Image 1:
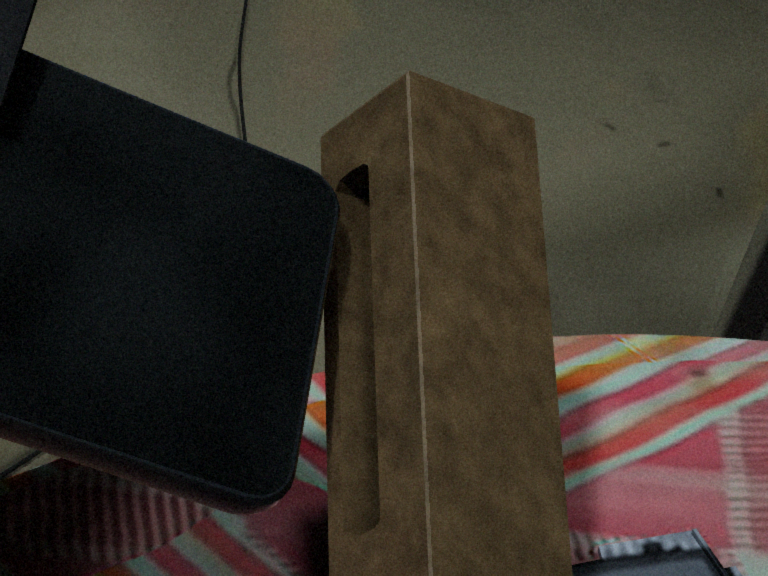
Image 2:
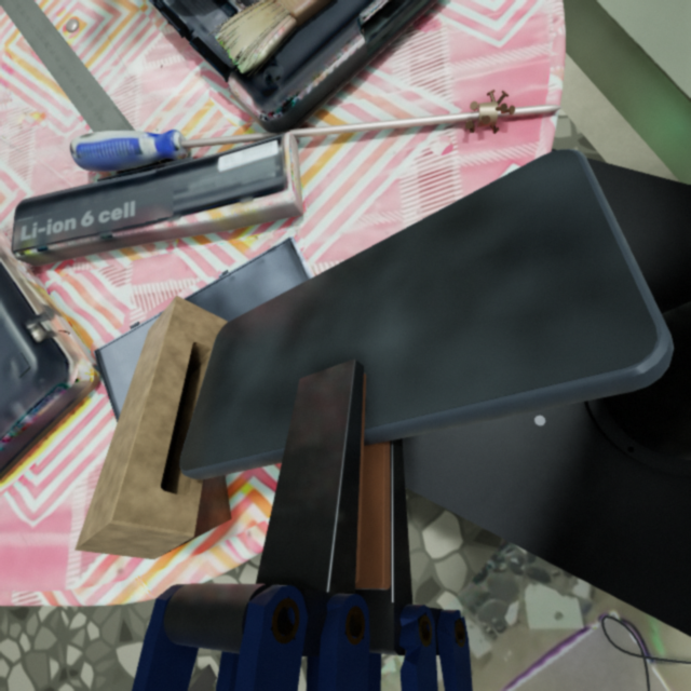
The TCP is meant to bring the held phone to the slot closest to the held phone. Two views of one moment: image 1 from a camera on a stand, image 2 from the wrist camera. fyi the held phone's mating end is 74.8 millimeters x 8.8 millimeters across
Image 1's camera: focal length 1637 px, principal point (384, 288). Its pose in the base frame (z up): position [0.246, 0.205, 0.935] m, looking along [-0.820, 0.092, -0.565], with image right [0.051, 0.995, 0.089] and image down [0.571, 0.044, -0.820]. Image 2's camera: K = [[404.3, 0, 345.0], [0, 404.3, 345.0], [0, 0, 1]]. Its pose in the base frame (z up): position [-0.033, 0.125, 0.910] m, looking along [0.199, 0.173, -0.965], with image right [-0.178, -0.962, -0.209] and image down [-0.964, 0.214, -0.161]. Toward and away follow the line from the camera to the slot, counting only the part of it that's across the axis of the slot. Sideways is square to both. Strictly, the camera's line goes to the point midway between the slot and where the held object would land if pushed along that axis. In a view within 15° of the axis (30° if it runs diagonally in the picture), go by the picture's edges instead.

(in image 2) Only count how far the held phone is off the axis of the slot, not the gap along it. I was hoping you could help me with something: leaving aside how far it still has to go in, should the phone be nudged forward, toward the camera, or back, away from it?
forward

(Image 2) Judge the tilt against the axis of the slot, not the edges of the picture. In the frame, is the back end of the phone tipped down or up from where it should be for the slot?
down

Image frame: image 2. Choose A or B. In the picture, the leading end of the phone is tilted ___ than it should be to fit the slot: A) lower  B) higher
B
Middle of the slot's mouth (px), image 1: (356, 343)
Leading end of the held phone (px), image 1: (313, 347)
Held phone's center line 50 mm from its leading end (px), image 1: (70, 257)
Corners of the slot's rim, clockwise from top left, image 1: (335, 182), (368, 159), (380, 527), (343, 542)
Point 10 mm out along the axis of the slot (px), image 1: (314, 332)
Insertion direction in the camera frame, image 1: [0.80, 0.23, 0.55]
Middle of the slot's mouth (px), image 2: (191, 408)
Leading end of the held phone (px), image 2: (205, 396)
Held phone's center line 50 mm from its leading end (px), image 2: (285, 365)
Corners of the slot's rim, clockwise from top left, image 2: (193, 340), (214, 349), (188, 496), (159, 490)
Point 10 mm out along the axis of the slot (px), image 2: (202, 398)
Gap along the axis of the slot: 9 mm
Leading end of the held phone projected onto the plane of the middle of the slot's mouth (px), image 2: (195, 405)
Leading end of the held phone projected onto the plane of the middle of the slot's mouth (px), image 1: (352, 357)
